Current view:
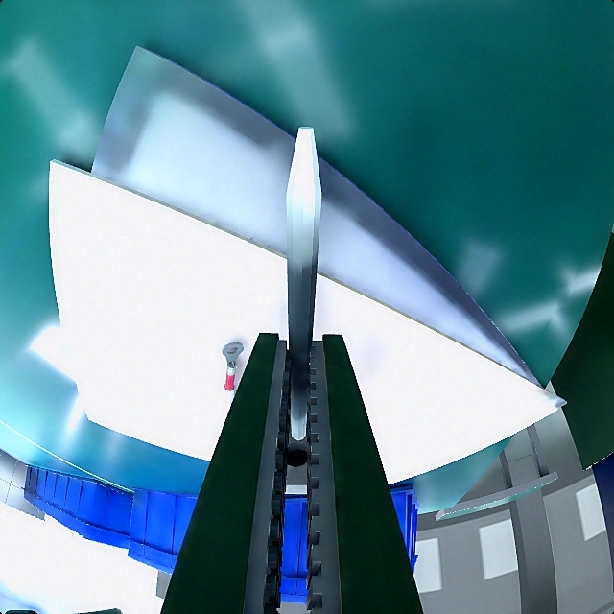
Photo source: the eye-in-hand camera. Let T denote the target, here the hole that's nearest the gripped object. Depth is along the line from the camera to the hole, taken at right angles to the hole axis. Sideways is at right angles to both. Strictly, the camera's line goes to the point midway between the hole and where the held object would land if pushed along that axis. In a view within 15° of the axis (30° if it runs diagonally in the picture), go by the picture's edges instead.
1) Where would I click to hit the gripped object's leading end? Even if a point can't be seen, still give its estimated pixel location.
x=298, y=434
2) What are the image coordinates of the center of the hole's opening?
x=296, y=454
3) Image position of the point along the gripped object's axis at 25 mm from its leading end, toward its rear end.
x=299, y=406
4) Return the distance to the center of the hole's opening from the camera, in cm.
13.1 cm
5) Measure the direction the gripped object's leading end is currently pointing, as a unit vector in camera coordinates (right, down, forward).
[-0.03, 0.72, 0.69]
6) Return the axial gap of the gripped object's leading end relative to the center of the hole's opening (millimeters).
14.8
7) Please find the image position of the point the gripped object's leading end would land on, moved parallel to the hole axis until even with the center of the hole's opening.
x=302, y=446
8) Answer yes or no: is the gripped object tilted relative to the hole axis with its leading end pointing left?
Yes
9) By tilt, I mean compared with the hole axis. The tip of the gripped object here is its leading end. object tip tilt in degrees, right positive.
-7
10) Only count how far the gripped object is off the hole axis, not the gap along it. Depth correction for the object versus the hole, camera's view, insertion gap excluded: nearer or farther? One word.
nearer
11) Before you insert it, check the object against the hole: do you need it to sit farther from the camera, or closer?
Closer
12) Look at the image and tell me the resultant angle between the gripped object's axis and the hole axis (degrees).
7
